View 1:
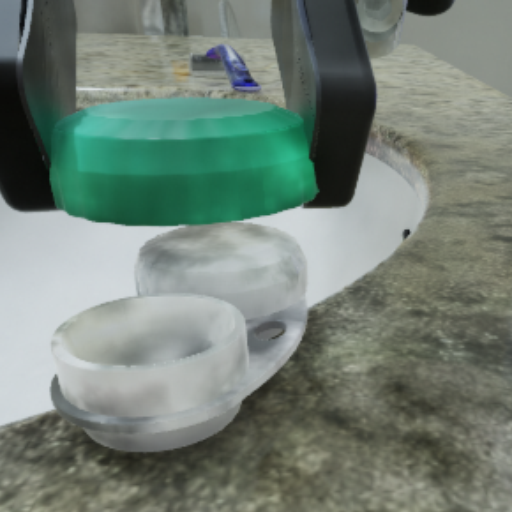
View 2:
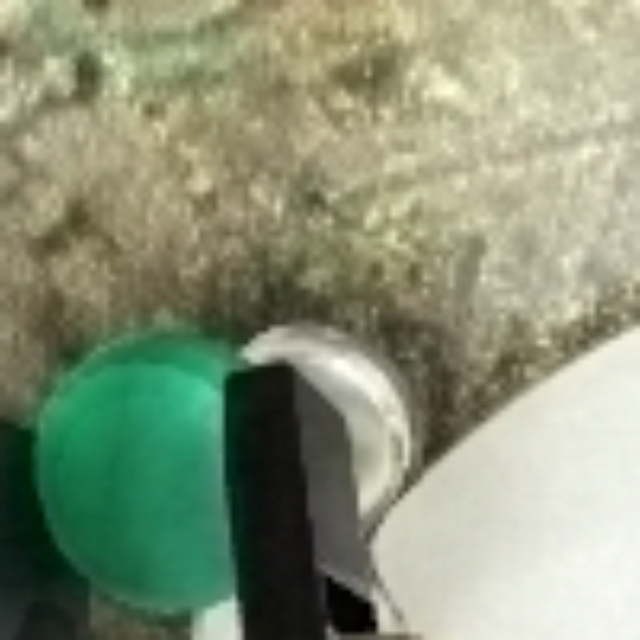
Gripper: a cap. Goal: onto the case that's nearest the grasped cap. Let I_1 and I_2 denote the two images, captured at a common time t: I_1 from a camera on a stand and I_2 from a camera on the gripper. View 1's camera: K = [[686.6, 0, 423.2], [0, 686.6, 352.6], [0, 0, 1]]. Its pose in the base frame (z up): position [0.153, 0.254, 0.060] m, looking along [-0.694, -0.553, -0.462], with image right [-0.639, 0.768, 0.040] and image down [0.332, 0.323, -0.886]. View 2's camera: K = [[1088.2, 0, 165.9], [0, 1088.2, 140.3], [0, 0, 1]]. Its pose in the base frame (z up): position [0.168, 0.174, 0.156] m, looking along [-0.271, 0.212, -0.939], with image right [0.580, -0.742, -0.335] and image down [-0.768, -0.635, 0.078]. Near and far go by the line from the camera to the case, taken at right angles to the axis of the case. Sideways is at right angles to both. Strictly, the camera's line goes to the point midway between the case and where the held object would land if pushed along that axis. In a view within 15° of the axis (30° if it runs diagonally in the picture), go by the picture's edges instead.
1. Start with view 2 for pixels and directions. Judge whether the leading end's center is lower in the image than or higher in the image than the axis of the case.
Higher
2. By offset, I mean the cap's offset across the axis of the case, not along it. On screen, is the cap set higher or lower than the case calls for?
higher
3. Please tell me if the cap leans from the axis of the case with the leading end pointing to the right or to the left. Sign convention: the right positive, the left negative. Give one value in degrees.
-2
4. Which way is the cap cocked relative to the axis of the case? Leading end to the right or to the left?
Left
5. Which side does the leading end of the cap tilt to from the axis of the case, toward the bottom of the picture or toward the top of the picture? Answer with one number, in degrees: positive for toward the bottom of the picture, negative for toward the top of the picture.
-1
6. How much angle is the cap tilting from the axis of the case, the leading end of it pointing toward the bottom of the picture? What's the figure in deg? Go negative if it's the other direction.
-1
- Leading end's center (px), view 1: (194, 192)
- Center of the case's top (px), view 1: (151, 326)
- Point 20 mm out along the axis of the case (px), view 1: (130, 192)
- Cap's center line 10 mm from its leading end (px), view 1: (183, 110)
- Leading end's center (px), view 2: (176, 458)
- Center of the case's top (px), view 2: (302, 447)
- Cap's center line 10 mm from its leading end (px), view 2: (149, 492)
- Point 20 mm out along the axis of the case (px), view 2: (265, 505)
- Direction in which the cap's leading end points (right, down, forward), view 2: [0.31, -0.10, 0.95]
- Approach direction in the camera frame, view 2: [0.34, -0.08, 0.94]
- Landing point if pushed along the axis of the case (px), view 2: (227, 403)
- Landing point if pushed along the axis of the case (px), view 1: (211, 345)
